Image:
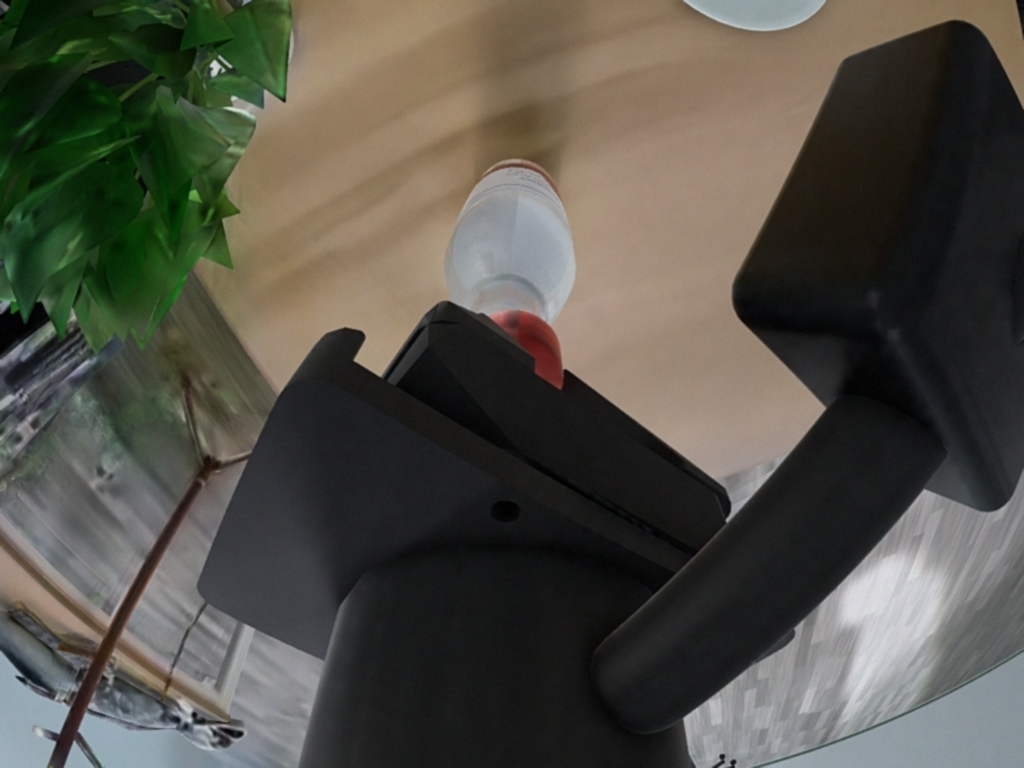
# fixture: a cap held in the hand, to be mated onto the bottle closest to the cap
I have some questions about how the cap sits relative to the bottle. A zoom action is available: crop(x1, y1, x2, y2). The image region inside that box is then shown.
crop(410, 240, 580, 410)
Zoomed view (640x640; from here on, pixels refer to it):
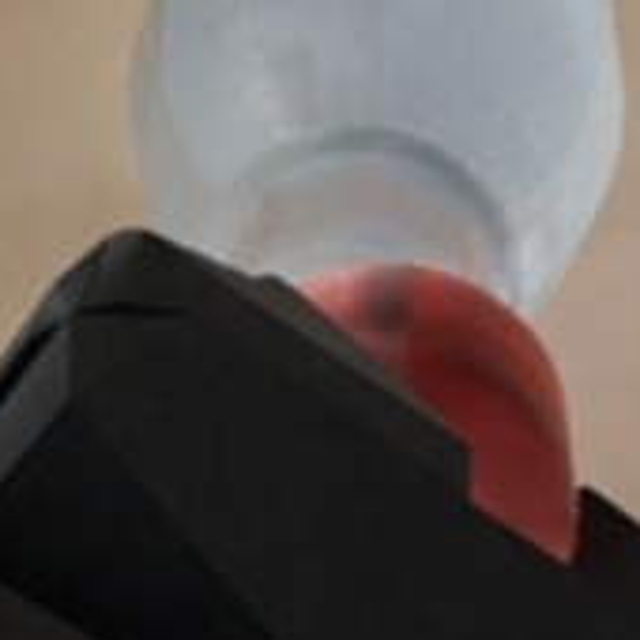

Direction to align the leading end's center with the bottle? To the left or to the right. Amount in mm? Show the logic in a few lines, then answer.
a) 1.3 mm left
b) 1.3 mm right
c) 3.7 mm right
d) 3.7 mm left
Leading end at (388, 432), bottle at (352, 349)
Gap along the axis ≈ 8.8 mm
Pushed straight on, it lands at (389, 385)
Its miss has a component of 39.9 px to the right
Scale that way ≈ 10.92 px/mm
Offset = 39.9 / 10.92 = 3.7 mm
Answer: d

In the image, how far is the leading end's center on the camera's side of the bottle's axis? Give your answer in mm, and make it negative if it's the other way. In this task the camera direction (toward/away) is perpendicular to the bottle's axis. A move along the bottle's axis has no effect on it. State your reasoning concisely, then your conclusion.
Leading end at (388, 432), bottle at (352, 349)
Gap along the axis ≈ 8.8 mm
Pushed straight on, it lands at (389, 385)
Its miss has a component of 34.0 px further from the camera
Scale that way ≈ 9.65 px/mm
Offset = 34.0 / 9.65 = 3.5 mm
Answer: -3.5
